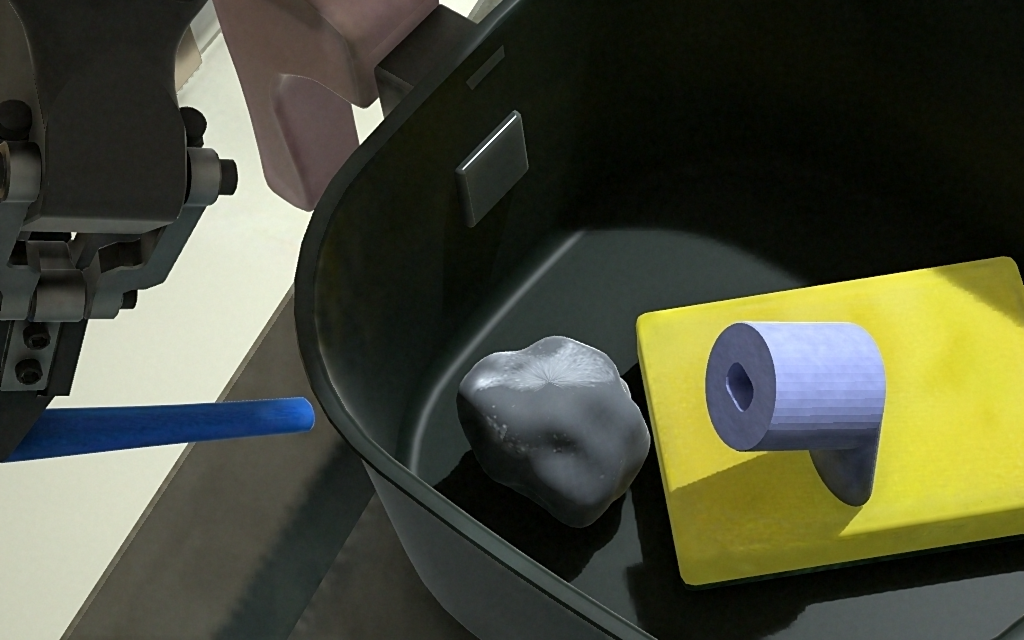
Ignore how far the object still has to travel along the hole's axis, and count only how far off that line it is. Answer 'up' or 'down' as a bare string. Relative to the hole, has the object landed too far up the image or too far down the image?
down
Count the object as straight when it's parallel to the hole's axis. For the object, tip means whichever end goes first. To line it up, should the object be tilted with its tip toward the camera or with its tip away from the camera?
Tilt it 4° with its tip away from the camera.
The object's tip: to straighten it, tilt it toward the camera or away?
Away, by 4°.
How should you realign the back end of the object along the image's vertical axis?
Tilt it up
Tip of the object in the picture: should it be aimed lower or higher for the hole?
lower
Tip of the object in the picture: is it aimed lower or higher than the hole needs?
higher
